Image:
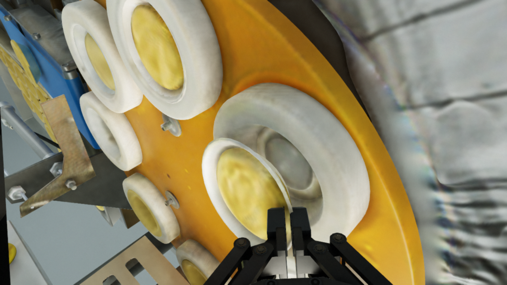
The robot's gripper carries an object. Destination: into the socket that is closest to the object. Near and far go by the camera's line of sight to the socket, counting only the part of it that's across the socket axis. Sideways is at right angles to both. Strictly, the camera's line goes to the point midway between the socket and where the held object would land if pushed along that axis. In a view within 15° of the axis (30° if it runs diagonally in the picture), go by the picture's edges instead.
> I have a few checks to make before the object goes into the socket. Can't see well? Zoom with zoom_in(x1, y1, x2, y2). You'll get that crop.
zoom_in(150, 75, 360, 285)
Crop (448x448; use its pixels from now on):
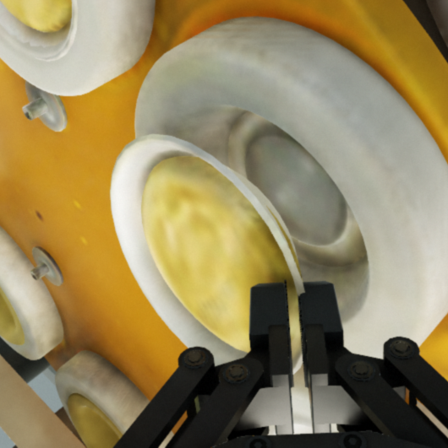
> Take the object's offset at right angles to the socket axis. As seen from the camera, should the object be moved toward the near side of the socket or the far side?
near
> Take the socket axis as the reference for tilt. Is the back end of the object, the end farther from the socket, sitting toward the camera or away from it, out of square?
Toward the camera
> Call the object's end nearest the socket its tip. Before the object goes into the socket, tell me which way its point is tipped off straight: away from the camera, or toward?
Away
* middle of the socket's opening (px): x=260, y=220
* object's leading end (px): x=235, y=238
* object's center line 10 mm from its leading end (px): x=209, y=255
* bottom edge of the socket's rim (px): x=342, y=324
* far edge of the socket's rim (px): x=212, y=258
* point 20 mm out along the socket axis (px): x=209, y=261
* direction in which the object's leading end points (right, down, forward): [0.70, -0.39, 0.60]
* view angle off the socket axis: 57°
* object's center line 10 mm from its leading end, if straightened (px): x=210, y=258
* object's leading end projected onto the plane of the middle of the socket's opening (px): x=245, y=230
